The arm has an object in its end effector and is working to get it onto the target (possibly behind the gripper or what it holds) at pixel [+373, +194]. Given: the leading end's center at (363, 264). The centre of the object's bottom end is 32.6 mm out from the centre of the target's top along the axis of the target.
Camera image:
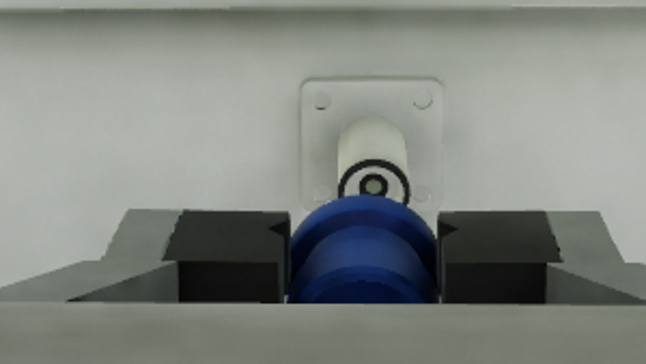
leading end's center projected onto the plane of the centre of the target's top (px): (360, 141)
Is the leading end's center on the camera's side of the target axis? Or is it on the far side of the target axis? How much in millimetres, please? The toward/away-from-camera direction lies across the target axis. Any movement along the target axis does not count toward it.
camera's side, 6.6 mm
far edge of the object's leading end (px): (366, 334)
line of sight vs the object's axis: 25°
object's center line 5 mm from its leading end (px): (363, 288)
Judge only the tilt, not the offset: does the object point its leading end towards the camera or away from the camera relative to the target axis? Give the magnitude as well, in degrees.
0°
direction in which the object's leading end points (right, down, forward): [0.01, -0.33, 0.94]
